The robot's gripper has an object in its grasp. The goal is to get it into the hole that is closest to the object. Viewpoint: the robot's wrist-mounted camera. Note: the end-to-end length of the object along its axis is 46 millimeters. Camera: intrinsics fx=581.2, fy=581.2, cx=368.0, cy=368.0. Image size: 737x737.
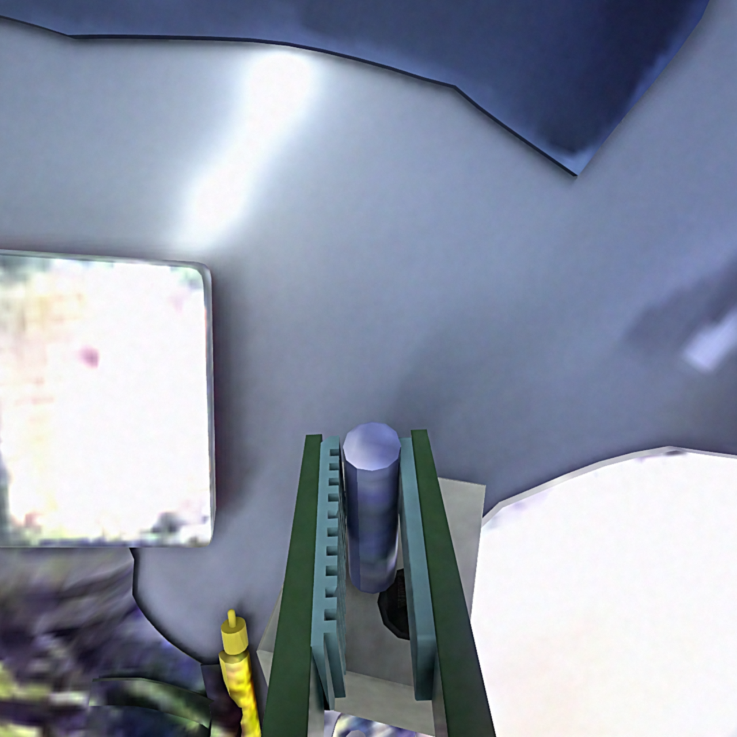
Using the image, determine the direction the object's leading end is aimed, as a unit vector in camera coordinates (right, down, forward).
[0.02, 0.81, 0.58]

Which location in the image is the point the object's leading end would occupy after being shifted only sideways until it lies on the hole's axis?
[415, 572]

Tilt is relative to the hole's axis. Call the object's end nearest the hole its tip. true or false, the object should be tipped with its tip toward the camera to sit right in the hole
false

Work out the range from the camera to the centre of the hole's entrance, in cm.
17.1 cm

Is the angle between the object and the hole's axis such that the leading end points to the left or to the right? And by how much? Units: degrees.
1° left

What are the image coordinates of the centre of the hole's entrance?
[414, 601]

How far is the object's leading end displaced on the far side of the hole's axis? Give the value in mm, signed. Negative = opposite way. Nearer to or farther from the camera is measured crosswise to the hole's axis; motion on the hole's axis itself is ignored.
-0.5

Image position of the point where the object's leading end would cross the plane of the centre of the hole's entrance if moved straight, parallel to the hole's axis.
[374, 603]

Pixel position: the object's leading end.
[373, 574]

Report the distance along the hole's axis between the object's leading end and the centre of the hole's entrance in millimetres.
14.4 mm
